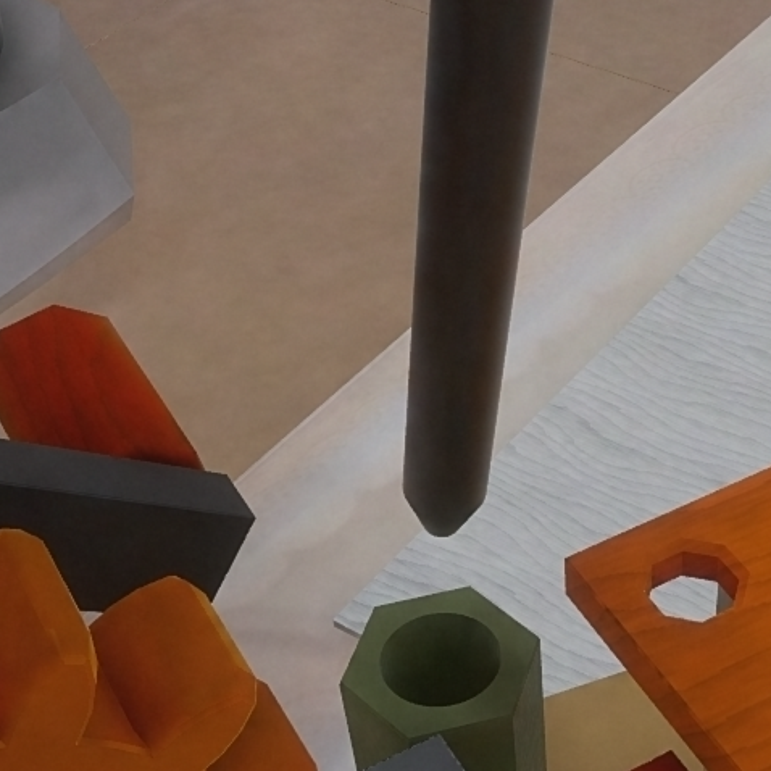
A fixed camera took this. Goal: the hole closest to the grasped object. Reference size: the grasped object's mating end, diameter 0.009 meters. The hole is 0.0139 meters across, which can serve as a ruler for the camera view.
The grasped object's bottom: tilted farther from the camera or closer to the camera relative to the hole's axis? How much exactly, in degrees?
farther, 11°
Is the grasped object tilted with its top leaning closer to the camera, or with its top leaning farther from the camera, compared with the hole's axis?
closer
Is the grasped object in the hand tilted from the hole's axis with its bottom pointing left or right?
left
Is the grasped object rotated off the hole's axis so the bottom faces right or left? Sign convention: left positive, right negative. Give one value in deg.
+7
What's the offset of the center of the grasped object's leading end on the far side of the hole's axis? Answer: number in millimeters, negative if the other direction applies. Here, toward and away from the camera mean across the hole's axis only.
+7
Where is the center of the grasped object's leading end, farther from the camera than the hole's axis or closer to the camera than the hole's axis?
farther
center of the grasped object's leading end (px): [441, 523]
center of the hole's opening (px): [440, 658]
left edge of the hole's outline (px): [379, 666]
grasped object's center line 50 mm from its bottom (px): [474, 184]
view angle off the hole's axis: 40°
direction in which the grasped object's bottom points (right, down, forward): [-0.14, 0.54, 0.83]
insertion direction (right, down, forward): [0.01, 0.68, 0.73]
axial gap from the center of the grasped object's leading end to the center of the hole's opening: 15 mm
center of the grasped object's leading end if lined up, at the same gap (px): [429, 569]
